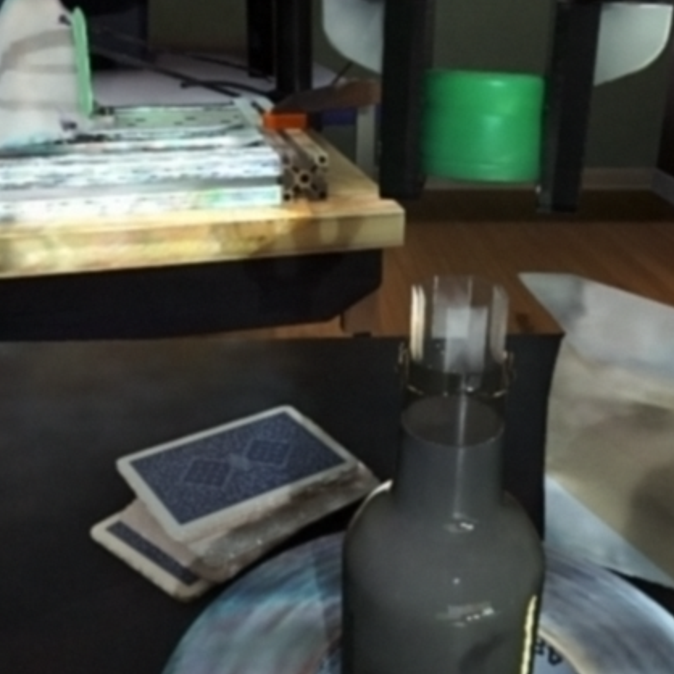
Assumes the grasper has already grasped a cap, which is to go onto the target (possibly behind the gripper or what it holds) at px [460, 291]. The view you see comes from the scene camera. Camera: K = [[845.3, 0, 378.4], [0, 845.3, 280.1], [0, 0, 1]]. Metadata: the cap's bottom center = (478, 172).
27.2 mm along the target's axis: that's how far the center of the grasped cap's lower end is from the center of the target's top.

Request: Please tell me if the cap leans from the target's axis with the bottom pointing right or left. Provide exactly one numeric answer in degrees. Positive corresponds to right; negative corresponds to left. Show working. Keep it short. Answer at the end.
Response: Bottom at (478, 172)
10 mm back along its center line: (483, 119)
If it were straight, that would be at (482, 120)
The difference has a component of 0.7 px right
At about 5.34 px/mm, that's 0.7 / 5.34 = 0.1 mm
Its rear end leans asin(0.1 / 10) = 1° that way, so its bottom points left
Answer: -1
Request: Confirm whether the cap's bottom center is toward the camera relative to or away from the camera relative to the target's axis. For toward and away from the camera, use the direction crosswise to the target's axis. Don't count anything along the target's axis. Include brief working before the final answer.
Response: Bottom at (478, 172), target at (460, 291)
Gap along the axis ≈ 27.2 mm
Pushed straight on, it lands at (469, 303)
Its miss has a component of 11.3 px toward the camera
Scale that way ≈ 1.8 px/mm
Offset = 11.3 / 1.8 = 6.3 mm
Answer: toward
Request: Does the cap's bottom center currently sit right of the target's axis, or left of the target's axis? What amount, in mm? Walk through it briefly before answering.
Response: Bottom at (478, 172), target at (460, 291)
Gap along the axis ≈ 27.2 mm
Pushed straight on, it lands at (469, 303)
Its miss has a component of 10.0 px right
Scale that way ≈ 4.85 px/mm
Offset = 10.0 / 4.85 = 2.1 mm
Answer: 2.1 mm right
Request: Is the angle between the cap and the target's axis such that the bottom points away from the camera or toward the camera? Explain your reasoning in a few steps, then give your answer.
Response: Bottom at (478, 172)
10 mm back along its center line: (483, 119)
If it were straight, that would be at (482, 120)
The difference has a component of 1.1 px away from the camera
At about 0.94 px/mm, that's 1.1 / 0.94 = 1.2 mm
Its rear end leans asin(1.2 / 10) = 7° that way, so its bottom points toward the camera
Answer: toward
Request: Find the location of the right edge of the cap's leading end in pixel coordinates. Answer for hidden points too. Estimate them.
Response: (545, 177)
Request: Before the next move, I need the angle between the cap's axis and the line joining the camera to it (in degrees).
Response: 83
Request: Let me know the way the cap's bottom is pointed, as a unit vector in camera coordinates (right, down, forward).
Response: [-0.05, 0.97, 0.25]
